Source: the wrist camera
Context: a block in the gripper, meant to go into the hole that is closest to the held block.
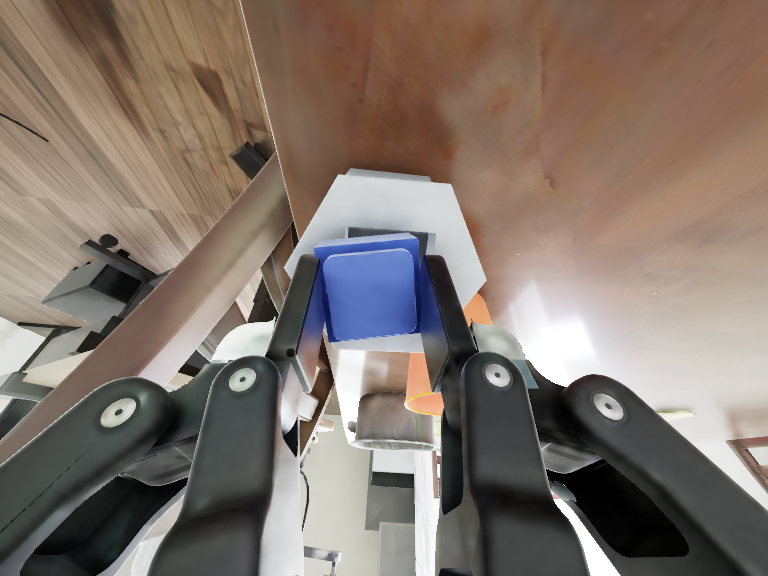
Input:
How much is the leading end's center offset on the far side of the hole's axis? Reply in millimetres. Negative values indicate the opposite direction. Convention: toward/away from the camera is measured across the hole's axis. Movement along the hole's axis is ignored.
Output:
0
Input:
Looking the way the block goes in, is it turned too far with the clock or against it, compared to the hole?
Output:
Against it
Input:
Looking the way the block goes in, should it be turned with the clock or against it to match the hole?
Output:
With it
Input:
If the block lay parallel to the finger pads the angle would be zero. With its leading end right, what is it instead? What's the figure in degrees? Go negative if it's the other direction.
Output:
-1
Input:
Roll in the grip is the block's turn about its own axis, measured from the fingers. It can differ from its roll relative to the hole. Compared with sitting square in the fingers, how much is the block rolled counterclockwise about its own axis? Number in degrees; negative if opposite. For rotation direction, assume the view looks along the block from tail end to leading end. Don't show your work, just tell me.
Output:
+7
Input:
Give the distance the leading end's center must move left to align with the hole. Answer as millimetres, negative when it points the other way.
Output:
-7
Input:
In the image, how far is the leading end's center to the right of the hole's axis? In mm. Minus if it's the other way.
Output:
-7
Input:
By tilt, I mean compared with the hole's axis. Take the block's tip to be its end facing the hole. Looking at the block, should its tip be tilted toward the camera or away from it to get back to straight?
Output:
toward
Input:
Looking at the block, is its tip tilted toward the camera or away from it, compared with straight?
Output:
away
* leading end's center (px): (370, 277)
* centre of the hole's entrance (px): (387, 274)
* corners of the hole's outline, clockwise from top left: (345, 226), (436, 233), (425, 316), (342, 312)
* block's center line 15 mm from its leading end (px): (371, 289)
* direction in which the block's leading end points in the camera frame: [-0.07, -0.28, 0.96]
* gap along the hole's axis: 3 mm
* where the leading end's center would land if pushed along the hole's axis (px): (370, 276)
